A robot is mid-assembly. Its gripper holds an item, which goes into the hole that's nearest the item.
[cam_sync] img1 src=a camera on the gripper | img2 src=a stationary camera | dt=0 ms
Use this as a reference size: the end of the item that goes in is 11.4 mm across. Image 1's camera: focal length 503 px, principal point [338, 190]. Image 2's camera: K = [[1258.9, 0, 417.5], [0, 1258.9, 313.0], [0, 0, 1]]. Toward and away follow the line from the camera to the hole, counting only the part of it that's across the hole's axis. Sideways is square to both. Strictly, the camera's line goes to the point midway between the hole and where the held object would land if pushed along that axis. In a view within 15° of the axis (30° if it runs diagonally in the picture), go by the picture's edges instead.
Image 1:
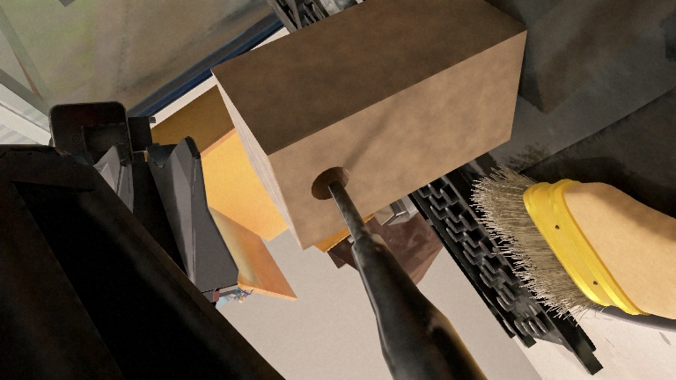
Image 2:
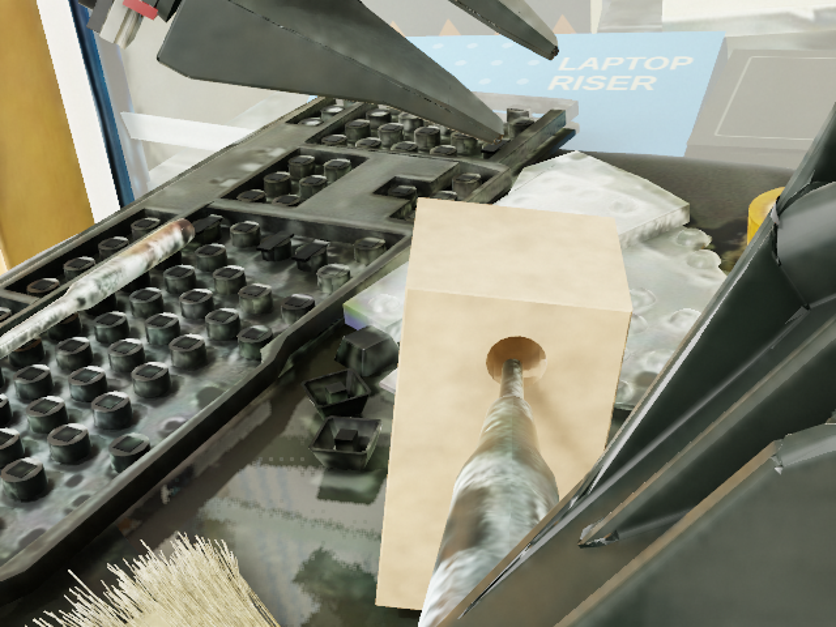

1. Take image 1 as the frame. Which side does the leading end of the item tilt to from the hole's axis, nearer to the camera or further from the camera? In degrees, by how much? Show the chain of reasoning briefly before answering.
If it were straight, the item would be seen about 51° from end-on
It's seen about 53° from end-on
Its rear end leans 53 - 51 = 2° further from the camera, so its leading end points nearer to the camera
=> Nearer, 2°

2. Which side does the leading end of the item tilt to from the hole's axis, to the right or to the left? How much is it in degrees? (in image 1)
Right, 7°

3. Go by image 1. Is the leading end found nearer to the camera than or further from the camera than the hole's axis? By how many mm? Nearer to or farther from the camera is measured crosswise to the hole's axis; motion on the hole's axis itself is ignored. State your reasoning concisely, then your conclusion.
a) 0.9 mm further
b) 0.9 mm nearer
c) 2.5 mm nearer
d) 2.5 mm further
Image 1: leading end at [334, 185], hole at [330, 183]
Image 2: leading end at [512, 367], hole at [516, 362]
Let g be the gap along the axis, d the offset away from image 1's camera, and s the offset to the right in image 1
s ≈ 0.7 mm
In image 1 it looks 1.2 mm out along the axis: 0.78 g + 0.63 d = 1.2
In image 2 it looks -0.8 mm across the axis (right is positive): -0.99 d + 0.11 s = -0.8
Solving: g = 0.8 mm, d = 0.9 mm
=> a
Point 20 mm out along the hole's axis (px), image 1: [363, 228]
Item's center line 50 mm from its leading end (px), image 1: [412, 330]
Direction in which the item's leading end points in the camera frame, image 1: [-0.38, -0.71, 0.60]
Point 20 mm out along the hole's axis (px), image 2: [517, 414]
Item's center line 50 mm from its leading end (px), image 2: [506, 486]
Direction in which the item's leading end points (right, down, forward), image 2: [0.09, -0.37, 0.92]
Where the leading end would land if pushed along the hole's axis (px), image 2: [512, 365]
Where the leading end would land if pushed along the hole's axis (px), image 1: [333, 183]
